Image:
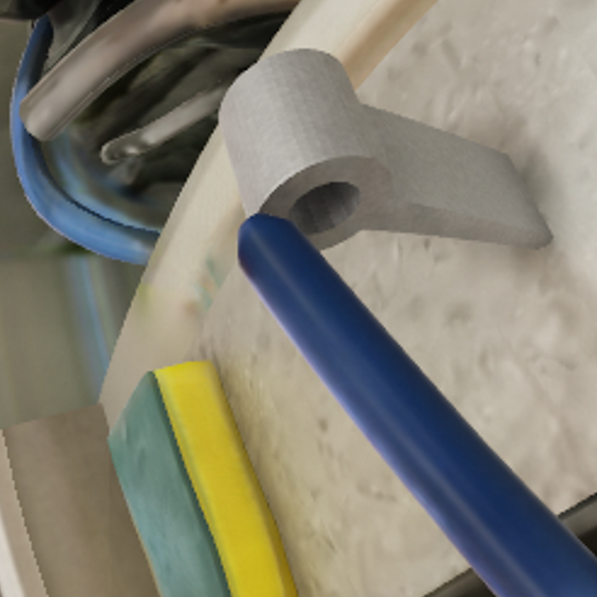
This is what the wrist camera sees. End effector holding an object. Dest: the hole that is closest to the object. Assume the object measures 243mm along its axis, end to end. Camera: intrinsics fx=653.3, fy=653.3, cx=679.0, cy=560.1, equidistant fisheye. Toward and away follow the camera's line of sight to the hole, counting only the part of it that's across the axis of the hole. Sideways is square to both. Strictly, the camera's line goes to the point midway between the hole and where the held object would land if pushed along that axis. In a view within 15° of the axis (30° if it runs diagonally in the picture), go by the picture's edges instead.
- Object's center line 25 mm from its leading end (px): (344, 343)
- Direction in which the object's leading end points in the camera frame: [-0.65, -0.74, -0.19]
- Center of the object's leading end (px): (252, 226)
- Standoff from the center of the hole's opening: 2.4 mm
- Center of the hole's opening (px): (324, 208)
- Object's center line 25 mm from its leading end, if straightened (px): (304, 367)
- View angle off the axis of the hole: 53.6 degrees
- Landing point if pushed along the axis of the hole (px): (248, 215)
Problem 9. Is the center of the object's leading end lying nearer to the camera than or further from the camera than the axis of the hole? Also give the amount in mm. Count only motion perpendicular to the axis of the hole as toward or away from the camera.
6.8 mm nearer
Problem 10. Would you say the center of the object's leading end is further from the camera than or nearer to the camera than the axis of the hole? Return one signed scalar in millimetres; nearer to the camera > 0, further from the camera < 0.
6.8
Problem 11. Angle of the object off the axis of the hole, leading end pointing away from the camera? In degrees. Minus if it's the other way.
-1.5
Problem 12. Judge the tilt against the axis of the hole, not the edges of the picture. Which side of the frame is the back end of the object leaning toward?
Right
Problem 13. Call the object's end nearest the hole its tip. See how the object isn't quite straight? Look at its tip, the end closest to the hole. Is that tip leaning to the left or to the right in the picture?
Left
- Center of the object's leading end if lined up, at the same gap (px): (328, 219)
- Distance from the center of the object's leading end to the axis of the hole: 12.9 mm
